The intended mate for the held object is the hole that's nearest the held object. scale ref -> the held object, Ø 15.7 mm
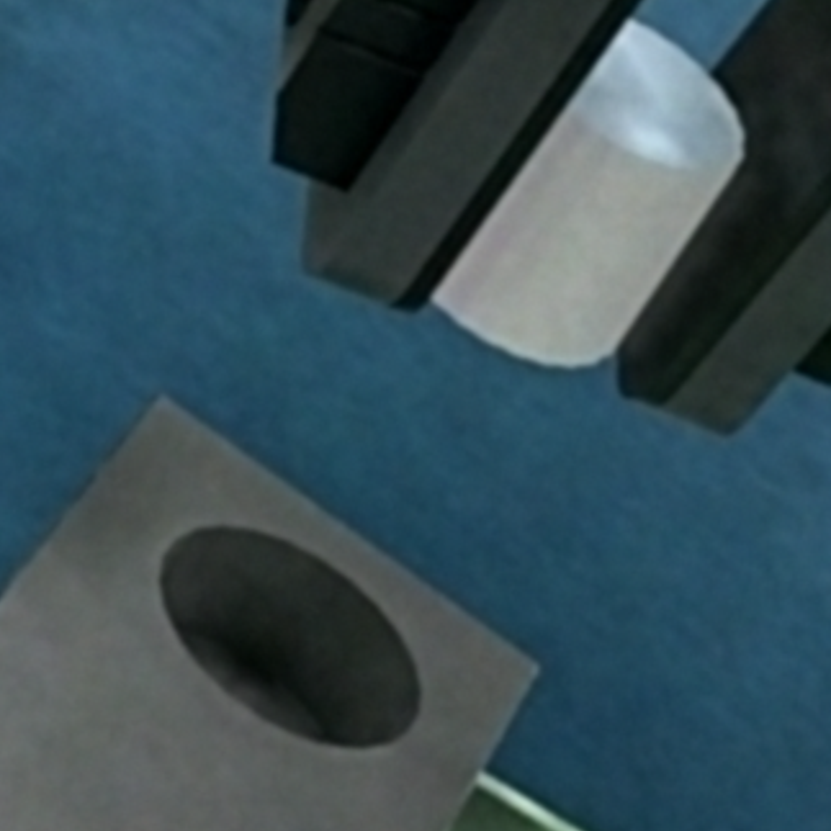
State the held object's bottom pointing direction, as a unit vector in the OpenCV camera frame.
[-0.51, 0.70, 0.50]
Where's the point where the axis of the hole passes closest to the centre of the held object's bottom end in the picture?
x=530, y=318
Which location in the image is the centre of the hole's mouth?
x=291, y=635
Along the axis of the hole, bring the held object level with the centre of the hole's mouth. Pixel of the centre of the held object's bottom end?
x=269, y=598
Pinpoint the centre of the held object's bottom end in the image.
x=506, y=280
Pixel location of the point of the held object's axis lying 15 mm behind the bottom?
x=624, y=99
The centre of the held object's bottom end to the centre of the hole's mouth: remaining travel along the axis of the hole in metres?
0.029 m
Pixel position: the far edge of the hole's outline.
x=339, y=570
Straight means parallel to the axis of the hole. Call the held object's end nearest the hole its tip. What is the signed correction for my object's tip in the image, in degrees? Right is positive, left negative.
-3°
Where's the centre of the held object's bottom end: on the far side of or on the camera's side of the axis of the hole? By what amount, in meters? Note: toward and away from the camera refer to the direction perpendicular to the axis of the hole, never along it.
Far side, 0.002 m
